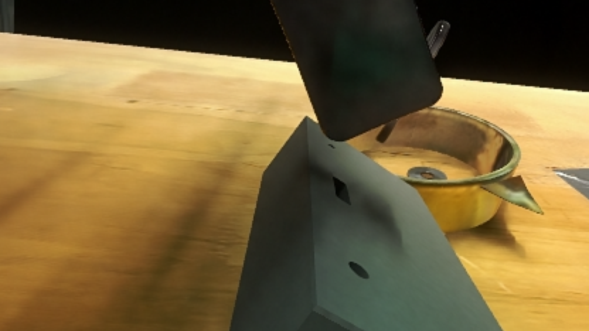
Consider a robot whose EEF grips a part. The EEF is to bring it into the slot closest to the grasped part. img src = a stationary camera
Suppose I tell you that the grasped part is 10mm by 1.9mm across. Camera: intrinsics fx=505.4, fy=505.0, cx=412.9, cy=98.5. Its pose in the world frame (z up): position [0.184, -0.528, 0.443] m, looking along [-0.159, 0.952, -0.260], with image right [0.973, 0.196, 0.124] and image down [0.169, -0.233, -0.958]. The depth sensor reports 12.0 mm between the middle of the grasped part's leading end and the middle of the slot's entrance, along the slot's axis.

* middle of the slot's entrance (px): [341, 189]
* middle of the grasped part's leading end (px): [377, 139]
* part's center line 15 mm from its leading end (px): [416, 72]
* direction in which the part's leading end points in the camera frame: [-0.49, 0.87, 0.07]
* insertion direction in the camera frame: [-0.60, 0.80, 0.02]
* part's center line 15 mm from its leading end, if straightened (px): [424, 77]
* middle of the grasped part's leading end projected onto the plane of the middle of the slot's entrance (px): [340, 189]

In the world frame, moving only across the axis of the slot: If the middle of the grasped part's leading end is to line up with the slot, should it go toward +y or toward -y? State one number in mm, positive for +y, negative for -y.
0

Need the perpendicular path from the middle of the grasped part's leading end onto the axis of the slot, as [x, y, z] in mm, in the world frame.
[0.1, 0.2, -0.1]

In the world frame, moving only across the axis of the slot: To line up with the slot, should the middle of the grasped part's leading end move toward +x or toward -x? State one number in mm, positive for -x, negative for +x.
0

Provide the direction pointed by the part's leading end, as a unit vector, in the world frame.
[-0.35, -0.23, -0.91]

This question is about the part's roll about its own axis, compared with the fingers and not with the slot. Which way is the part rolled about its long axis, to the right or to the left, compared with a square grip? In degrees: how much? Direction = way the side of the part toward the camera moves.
10° left

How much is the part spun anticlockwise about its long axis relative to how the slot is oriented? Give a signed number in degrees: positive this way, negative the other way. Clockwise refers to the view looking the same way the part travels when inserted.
-7

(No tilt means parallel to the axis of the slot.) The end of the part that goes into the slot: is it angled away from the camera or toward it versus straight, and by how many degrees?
Away from the camera, 3°

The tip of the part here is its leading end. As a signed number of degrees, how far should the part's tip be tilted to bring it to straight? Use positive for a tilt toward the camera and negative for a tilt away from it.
+3°

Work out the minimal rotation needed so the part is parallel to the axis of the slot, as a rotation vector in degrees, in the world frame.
[-3, 7, 0]
